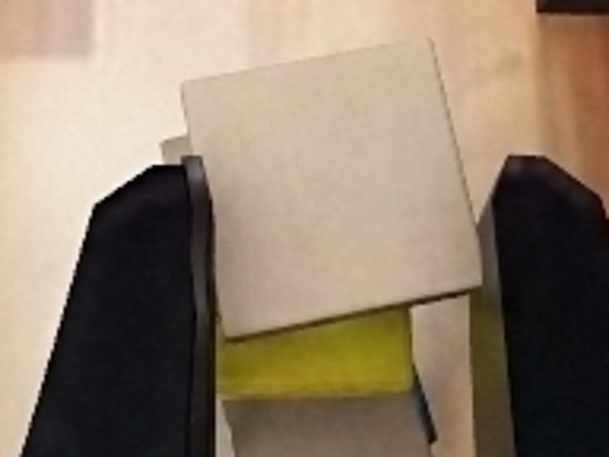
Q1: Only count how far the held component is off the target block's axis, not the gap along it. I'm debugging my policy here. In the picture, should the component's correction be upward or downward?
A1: Downward
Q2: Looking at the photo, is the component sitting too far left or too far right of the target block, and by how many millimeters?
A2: Too far right, 3 mm
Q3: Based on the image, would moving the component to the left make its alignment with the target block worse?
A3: No
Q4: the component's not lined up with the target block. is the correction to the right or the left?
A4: to the left
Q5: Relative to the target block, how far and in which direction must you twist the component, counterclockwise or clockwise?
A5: Twist it 10.6° clockwise.
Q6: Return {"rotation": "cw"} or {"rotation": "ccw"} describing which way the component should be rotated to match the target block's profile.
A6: {"rotation": "cw"}
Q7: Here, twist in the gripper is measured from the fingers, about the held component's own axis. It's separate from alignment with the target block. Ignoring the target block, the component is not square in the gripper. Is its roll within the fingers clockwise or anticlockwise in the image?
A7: Anticlockwise
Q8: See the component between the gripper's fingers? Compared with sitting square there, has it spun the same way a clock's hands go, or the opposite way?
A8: It has spun the opposite way to a clock's hands, by 10.8°.
